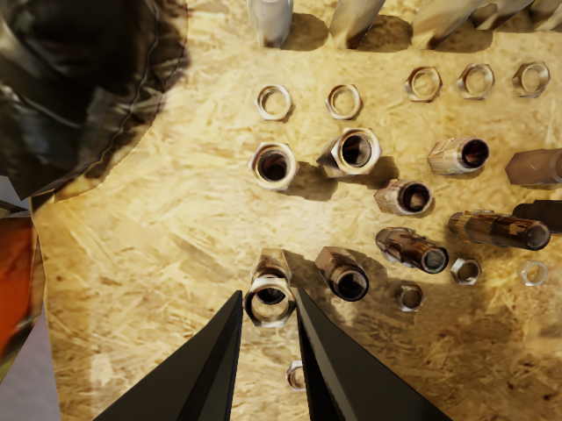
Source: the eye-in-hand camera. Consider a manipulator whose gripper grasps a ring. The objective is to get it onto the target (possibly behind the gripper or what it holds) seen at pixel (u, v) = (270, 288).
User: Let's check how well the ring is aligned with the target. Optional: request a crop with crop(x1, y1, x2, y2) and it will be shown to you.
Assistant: crop(210, 220, 310, 320)
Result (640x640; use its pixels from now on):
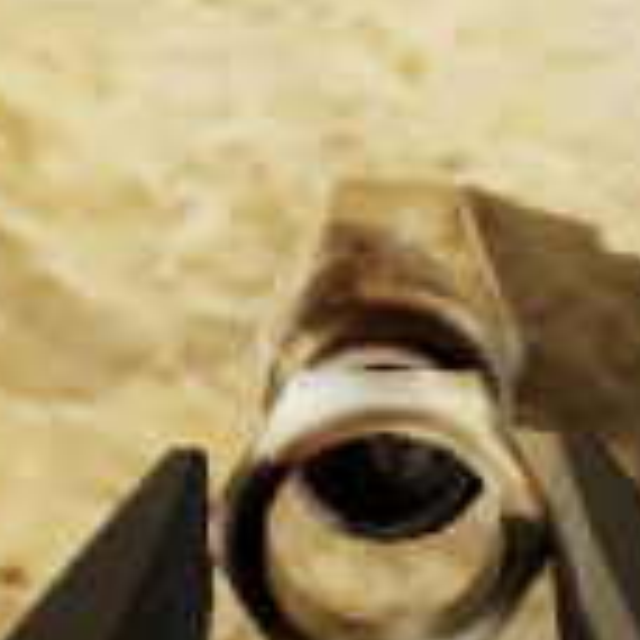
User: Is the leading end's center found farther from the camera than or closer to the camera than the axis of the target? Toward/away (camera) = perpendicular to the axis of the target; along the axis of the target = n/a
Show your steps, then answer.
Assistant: Leading end at (384, 515), target at (388, 438)
Gap along the axis ≈ 16.4 mm
Pushed straight on, it lands at (386, 422)
Its miss has a component of 16.3 px closer to the camera
Scale that way ≈ 10.06 px/mm
Offset = 16.3 / 10.06 = 1.6 mm
Answer: closer
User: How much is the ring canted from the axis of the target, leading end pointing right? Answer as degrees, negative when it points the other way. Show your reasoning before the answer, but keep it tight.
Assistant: Leading end at (384, 515)
10 mm back along its center line: (383, 593)
If it were straight, that would be at (381, 586)
The difference has a component of 1.8 px right
At about 13.35 px/mm, that's 1.8 / 13.35 = 0.1 mm
Its tail end leans asin(0.1 / 10) = 1° that way, so its leading end points left
Answer: -1
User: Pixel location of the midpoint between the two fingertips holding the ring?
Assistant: (384, 502)
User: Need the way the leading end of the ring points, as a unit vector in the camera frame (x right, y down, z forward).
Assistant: [-0.05, -0.14, 0.99]
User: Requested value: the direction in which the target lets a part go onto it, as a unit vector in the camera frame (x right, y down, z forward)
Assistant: [-0.04, -0.09, 1.00]
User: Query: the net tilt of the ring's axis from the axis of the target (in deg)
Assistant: 3°
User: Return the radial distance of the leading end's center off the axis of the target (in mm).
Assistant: 1.6 mm
